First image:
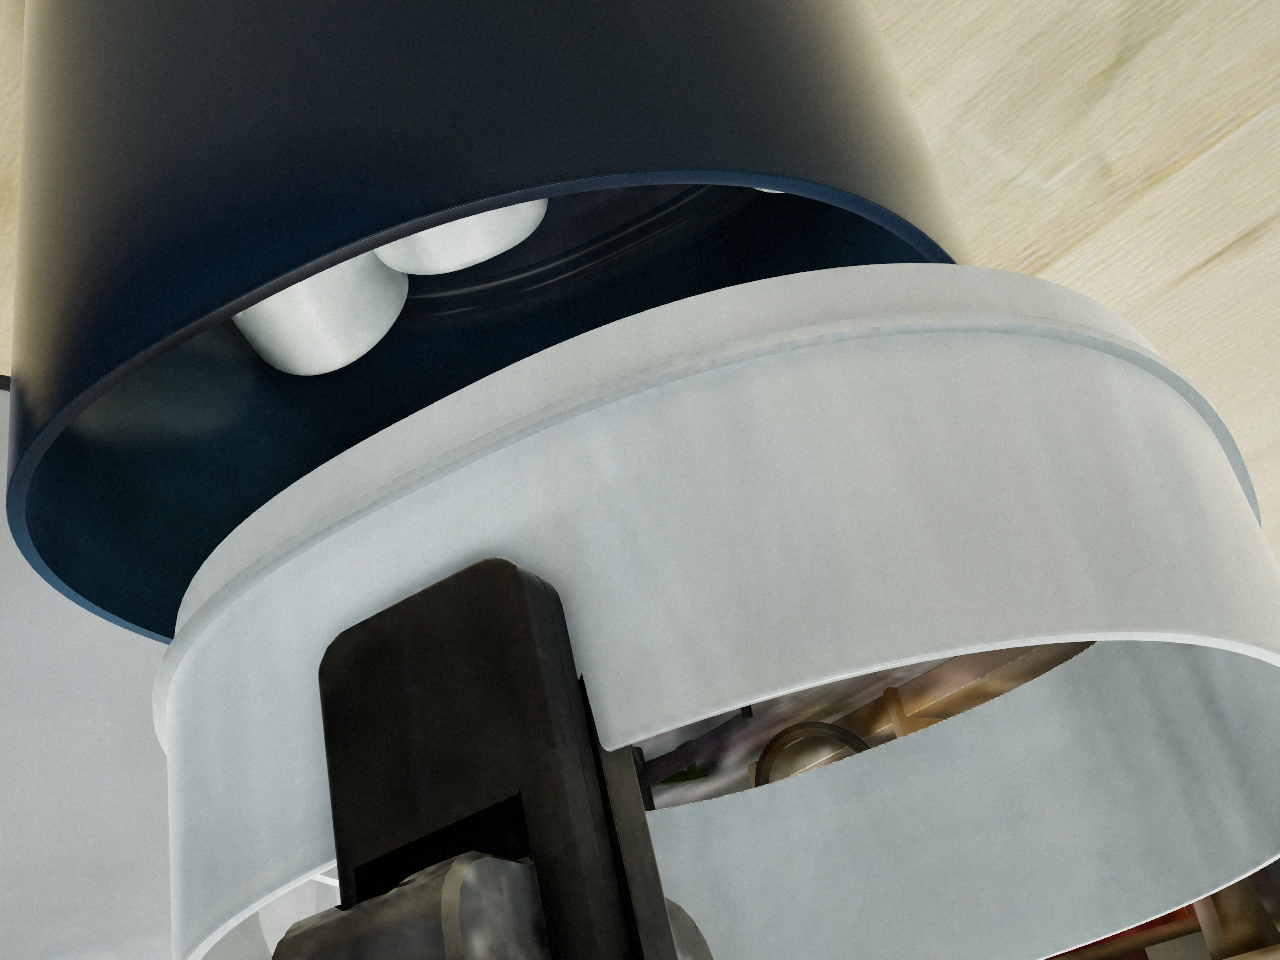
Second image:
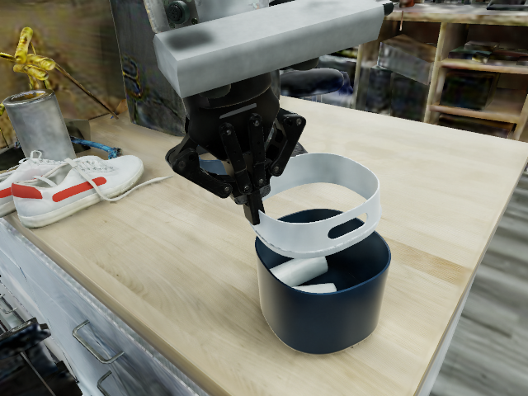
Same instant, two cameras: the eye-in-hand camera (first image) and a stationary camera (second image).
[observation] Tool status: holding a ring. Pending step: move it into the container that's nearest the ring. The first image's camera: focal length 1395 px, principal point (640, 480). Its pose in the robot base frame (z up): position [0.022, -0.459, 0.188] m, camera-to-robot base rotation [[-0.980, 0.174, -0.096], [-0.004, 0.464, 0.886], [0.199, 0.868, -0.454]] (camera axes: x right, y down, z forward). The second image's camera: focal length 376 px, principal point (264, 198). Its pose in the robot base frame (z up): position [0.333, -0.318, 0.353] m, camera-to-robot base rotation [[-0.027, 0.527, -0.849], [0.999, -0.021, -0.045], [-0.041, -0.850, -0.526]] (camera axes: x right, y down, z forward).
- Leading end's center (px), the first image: (719, 620)
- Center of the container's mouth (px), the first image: (549, 503)
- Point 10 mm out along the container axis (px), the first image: (561, 564)
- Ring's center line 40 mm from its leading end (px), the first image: (791, 914)
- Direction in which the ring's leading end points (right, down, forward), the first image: [-0.18, -0.82, 0.54]
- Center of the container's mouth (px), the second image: (320, 245)
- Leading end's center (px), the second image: (312, 215)
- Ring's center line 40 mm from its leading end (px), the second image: (309, 183)
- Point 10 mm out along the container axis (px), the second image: (321, 237)
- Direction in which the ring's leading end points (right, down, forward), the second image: [0.14, 0.84, 0.53]
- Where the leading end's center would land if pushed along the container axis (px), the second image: (311, 234)
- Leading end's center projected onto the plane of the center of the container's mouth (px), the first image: (678, 454)
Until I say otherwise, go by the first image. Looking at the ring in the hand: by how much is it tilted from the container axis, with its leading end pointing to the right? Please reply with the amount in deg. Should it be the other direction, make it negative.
0
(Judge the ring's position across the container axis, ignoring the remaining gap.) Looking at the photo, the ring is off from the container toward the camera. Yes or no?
Yes
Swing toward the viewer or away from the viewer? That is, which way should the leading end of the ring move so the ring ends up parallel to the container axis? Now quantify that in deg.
Toward, 6°
